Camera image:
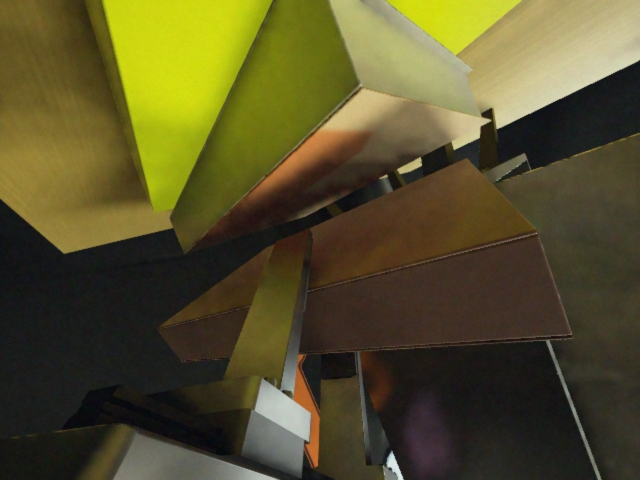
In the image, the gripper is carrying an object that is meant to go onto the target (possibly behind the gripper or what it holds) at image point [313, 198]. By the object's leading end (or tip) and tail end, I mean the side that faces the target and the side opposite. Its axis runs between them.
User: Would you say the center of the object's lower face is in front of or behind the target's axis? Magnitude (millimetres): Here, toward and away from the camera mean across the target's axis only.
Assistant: Unclear from this view: probably between 14.0 mm in front and 11.0 mm behind. A closer look or another angle would help.

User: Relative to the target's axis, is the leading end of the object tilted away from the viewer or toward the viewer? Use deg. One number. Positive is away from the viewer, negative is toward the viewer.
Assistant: -9.3

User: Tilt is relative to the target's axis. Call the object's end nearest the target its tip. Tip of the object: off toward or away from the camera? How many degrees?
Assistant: Toward, 9.3°

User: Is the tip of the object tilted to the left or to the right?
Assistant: The tip is tilted to the left.

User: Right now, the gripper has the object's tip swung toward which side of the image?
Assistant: Left

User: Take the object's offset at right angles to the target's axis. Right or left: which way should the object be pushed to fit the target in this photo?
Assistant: It should be pushed to the right.

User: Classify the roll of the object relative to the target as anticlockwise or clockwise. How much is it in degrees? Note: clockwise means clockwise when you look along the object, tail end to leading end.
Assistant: Clockwise, 15.8 degrees

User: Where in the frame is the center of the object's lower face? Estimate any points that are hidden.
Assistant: x=309, y=244

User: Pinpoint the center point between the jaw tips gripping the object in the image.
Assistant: x=318, y=276

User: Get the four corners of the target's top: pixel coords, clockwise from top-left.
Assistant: x=183, y=254, x=362, y=88, x=492, y=120, x=305, y=216

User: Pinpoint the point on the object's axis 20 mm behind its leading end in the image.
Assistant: x=319, y=263

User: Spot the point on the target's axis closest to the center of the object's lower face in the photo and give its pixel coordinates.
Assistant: x=328, y=236

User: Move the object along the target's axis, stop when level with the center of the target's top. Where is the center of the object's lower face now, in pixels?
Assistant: x=293, y=206
